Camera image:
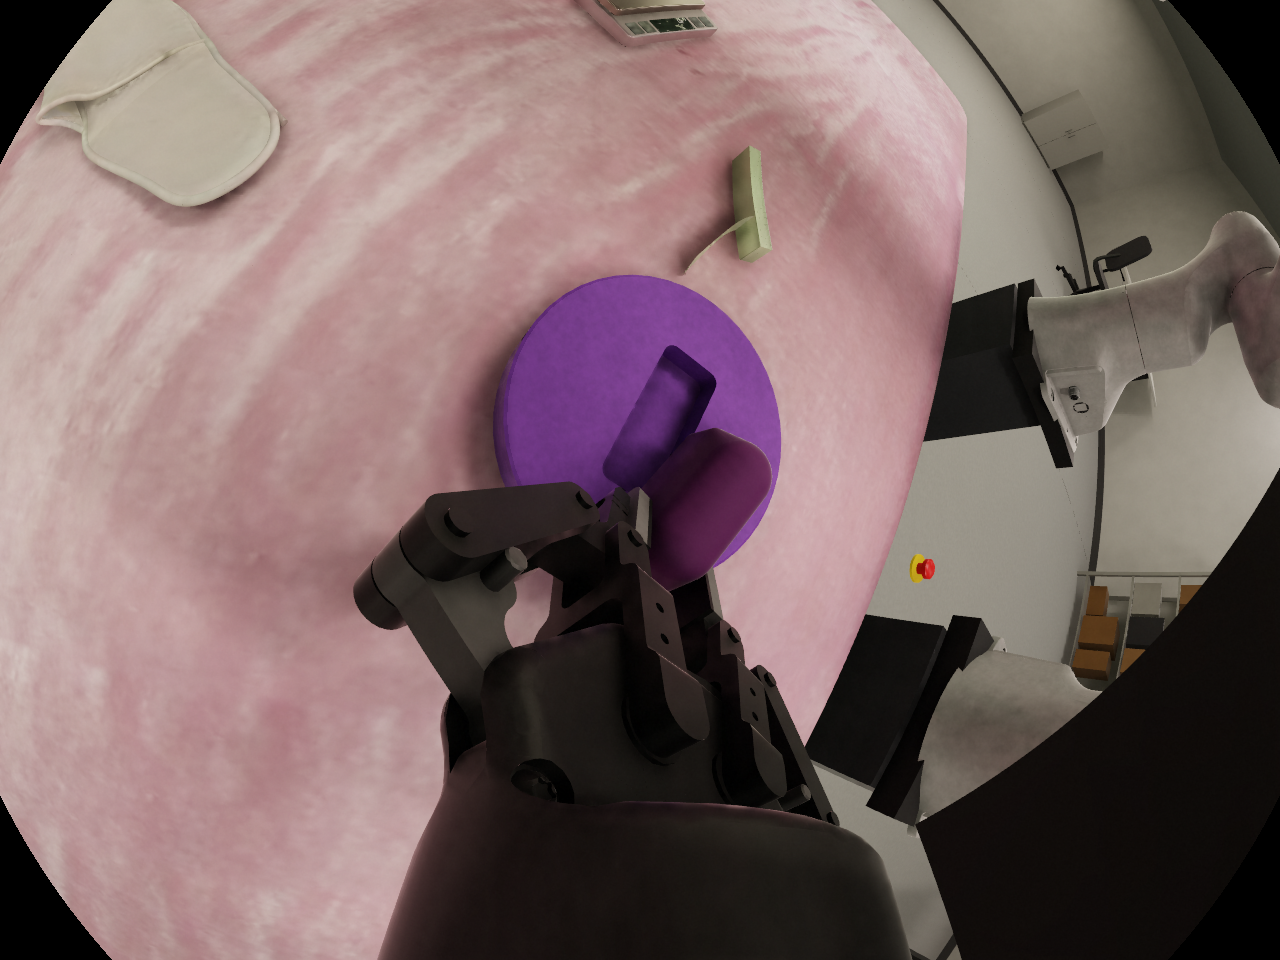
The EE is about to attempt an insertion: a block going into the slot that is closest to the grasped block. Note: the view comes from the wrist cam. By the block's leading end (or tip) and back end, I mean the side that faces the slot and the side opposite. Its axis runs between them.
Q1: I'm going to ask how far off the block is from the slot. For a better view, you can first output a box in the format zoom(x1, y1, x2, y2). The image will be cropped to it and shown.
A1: zoom(370, 220, 970, 820)
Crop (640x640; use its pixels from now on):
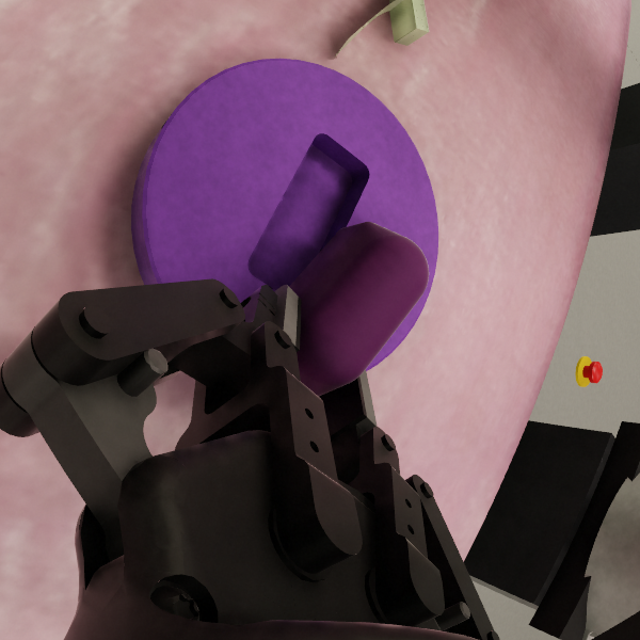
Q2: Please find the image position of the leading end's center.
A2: [317, 308]
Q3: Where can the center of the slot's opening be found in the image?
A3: [313, 215]
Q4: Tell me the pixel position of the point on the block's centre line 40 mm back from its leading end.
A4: [378, 307]
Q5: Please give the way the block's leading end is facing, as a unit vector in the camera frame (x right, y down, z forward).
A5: [-0.41, 0.05, 0.91]
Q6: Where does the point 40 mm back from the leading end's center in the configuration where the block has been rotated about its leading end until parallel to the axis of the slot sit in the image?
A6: [383, 306]
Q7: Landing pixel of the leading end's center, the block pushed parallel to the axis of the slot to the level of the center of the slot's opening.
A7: [314, 308]
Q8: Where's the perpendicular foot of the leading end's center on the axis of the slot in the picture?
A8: [316, 214]
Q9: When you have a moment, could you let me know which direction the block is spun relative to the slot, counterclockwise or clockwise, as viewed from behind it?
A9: Clockwise
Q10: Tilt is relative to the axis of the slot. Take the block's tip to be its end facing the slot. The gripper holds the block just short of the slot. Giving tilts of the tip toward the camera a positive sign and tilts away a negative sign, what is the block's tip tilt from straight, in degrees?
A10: -3°
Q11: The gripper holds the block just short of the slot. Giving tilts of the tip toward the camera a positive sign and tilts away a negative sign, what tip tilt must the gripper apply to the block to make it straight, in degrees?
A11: +3°
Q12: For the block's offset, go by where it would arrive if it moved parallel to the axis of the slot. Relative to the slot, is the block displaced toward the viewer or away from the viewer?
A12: Toward the viewer
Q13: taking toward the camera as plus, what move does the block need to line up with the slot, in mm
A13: -7 mm
